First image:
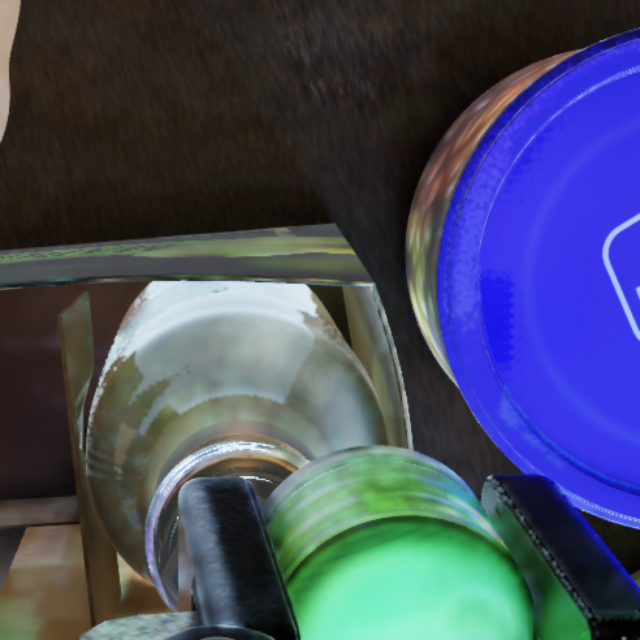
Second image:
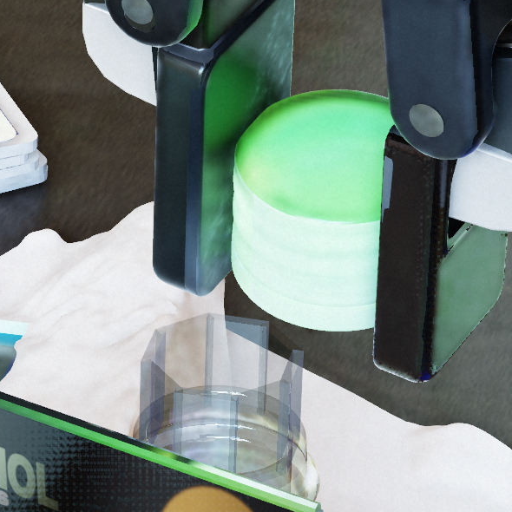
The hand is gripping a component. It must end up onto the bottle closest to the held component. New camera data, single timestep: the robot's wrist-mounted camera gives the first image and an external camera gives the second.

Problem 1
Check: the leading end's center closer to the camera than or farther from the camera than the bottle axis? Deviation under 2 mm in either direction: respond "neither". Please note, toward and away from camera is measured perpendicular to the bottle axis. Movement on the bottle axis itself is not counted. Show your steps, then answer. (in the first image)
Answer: The first image: leading end at (368,559), bottle at (251,585)
The second image: leading end at (335,262), bottle at (222,356)
Let g be the gap along the axis, d the offset away from the first image's camera, and s the offset to the right in the first image
s ≈ 12.9 mm
In the first image it looks -1.4 mm out along the axis: 0.29 g + 0.95 d - 0.12 s = -1.4
In the second image it looks 12.1 mm out along the axis: 0.84 g - 0.52 d - 0.15 s = 12.1
Solving: g = 14.1 mm, d = -4.2 mm
Answer: Closer
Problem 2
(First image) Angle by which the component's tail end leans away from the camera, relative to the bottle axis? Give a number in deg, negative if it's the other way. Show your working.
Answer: If it were straight, the component would be seen about 17° from end-on
It's seen about 27° from end-on
Its tail end leans 27 - 17 = 10° farther from the camera, so its leading end points closer to the camera
Answer: +10
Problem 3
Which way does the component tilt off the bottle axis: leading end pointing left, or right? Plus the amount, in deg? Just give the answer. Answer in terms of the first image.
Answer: 2° left
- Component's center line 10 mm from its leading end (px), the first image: (386,604)
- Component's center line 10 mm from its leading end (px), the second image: (337,201)
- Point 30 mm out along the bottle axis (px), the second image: (228,149)
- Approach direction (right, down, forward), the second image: [0.01, 0.86, 0.51]
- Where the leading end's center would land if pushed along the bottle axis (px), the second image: (331,358)
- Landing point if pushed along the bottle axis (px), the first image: (355,524)
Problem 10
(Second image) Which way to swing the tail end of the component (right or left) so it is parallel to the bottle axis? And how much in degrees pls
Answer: 1° right
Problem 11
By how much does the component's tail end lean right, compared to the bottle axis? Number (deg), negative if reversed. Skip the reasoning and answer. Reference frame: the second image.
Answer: -1
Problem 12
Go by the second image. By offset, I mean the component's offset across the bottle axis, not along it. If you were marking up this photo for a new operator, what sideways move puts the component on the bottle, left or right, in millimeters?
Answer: Left, 13.6 mm
